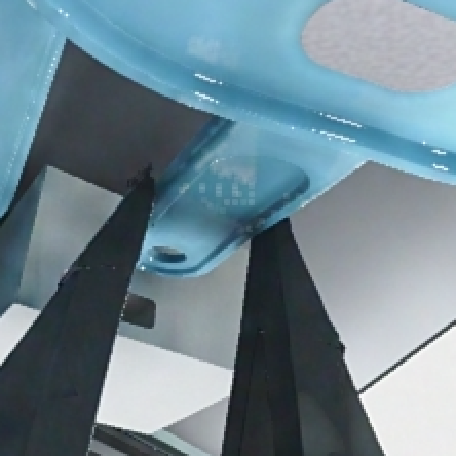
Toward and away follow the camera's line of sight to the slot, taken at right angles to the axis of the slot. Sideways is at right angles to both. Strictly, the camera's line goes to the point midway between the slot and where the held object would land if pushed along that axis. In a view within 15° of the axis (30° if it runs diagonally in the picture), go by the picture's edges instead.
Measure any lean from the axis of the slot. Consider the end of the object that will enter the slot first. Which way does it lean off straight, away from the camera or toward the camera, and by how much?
Away from the camera, 18°
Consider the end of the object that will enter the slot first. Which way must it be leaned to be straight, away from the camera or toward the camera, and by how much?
Toward the camera, 18°
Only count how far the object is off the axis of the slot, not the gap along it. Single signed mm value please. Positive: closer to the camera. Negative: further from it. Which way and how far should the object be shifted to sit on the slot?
18.4
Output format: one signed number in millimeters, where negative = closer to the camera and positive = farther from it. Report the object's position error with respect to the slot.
18.4
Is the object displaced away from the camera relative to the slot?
Yes
